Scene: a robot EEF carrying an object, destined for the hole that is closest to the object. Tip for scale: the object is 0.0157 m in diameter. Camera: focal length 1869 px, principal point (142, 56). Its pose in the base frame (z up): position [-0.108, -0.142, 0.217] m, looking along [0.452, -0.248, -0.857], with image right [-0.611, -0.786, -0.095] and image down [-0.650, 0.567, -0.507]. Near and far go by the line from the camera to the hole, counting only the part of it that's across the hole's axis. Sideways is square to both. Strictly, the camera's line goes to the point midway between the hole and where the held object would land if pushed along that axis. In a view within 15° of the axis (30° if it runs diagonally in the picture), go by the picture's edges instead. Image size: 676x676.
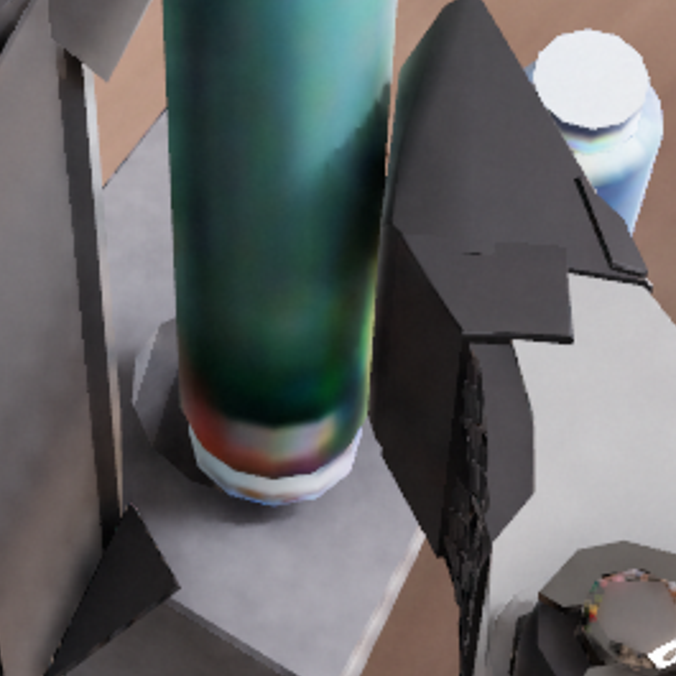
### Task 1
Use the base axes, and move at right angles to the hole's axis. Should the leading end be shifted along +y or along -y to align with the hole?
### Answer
-y

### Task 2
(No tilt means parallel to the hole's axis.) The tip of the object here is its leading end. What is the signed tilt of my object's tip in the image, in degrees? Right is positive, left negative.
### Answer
13°

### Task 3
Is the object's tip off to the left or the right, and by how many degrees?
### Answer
The right, 13°

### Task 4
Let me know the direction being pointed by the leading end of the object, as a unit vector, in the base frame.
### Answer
[-0.20, 0.22, -0.95]

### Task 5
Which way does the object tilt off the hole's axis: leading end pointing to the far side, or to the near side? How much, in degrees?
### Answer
Near side, 1°

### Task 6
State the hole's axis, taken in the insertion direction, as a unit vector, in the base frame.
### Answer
[0.00, 0.33, -0.95]

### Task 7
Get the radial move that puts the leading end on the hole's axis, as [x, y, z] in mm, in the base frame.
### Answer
[5.3, -1.8, -0.6]

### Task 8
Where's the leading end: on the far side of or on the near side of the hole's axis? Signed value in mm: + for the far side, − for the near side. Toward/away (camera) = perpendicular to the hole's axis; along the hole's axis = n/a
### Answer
-4.3

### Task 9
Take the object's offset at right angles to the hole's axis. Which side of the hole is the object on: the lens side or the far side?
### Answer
the lens side
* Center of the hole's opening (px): (243, 396)
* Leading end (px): (274, 433)
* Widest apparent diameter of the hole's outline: 227 px
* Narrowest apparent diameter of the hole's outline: 186 px
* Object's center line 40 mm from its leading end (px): (278, 83)
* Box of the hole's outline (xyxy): [133, 303, 351, 497]
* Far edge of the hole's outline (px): (278, 312)
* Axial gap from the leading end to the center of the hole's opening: 3.2 mm
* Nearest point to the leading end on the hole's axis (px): (250, 377)
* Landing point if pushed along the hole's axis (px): (266, 452)
